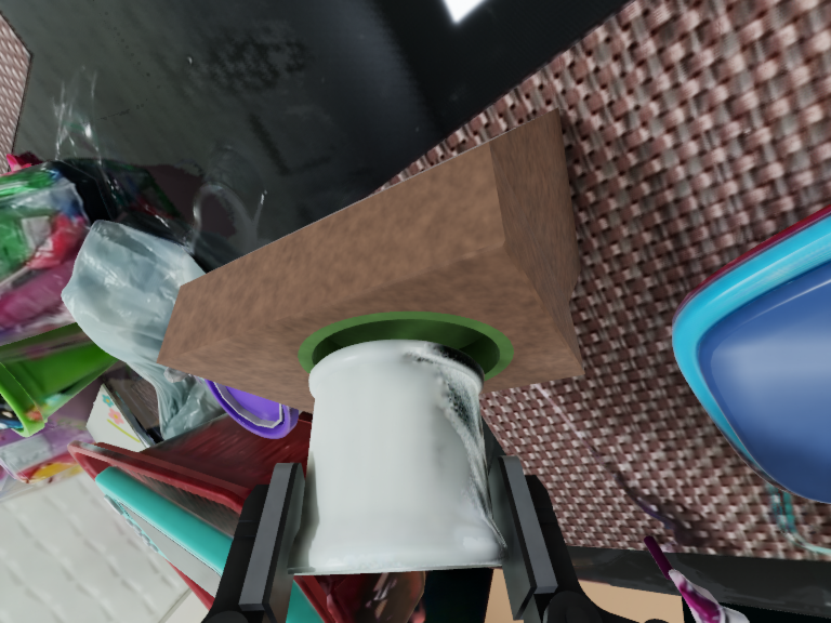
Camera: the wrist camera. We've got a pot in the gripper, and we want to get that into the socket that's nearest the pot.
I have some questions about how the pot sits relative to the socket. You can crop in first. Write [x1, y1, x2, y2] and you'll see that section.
[190, 163, 650, 623]
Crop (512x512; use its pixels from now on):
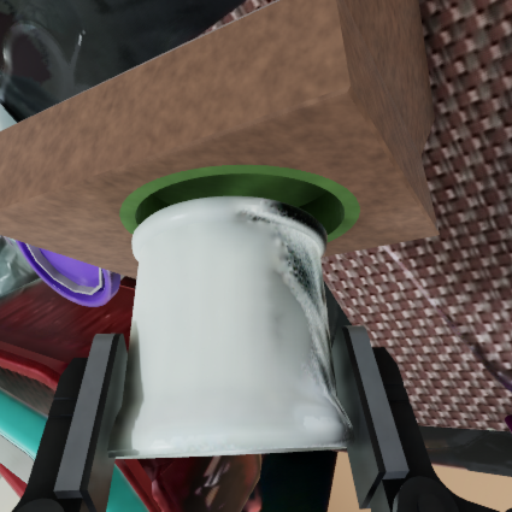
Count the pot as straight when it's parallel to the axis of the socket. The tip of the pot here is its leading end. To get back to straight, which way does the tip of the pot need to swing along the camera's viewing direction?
Toward the camera
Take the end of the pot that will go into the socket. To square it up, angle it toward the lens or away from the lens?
Toward the lens
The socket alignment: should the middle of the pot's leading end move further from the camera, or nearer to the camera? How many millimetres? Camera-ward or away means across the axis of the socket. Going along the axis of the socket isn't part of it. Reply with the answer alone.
9.2 mm nearer
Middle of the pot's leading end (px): (230, 240)
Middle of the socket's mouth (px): (240, 222)
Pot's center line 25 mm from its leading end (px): (230, 315)
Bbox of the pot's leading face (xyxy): [133, 194, 325, 272]
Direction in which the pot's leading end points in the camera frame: [-0.03, -0.84, 0.55]
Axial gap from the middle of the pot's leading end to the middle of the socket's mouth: 2.7 mm
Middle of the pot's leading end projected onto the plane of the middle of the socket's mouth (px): (230, 232)
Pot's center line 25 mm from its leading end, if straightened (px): (230, 316)
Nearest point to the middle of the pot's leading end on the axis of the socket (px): (240, 230)
